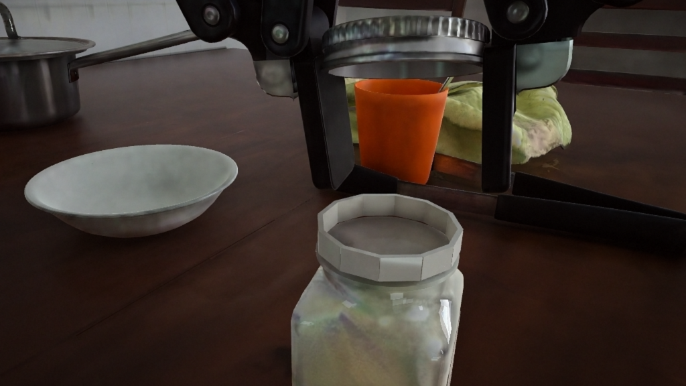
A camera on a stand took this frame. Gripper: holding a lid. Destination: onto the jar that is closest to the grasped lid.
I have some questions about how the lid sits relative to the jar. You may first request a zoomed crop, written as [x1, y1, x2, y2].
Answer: [300, 0, 650, 350]
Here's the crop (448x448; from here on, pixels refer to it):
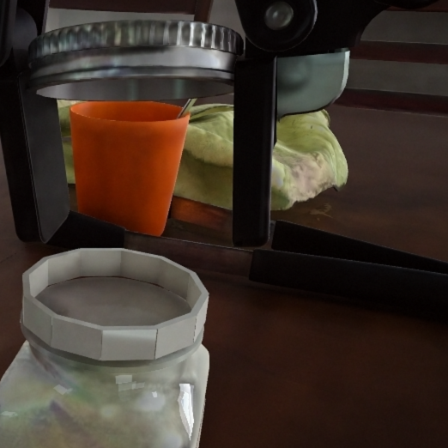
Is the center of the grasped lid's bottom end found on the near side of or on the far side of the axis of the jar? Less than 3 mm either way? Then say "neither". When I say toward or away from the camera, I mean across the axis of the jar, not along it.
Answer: Far side
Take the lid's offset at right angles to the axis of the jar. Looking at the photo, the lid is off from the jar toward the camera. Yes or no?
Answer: No
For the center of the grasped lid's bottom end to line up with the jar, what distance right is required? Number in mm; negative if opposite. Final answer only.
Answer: -1.4
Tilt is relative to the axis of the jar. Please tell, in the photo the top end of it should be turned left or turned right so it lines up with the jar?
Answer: right
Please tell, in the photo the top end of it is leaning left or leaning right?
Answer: left
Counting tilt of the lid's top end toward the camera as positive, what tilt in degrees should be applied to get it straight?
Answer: 15°
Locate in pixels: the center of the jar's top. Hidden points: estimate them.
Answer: [113, 283]
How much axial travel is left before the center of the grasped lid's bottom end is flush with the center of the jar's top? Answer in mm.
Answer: 36.5 mm
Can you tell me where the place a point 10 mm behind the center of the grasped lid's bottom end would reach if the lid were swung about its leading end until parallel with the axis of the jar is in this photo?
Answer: [136, 41]
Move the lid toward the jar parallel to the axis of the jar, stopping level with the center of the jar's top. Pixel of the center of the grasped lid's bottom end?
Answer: [121, 255]
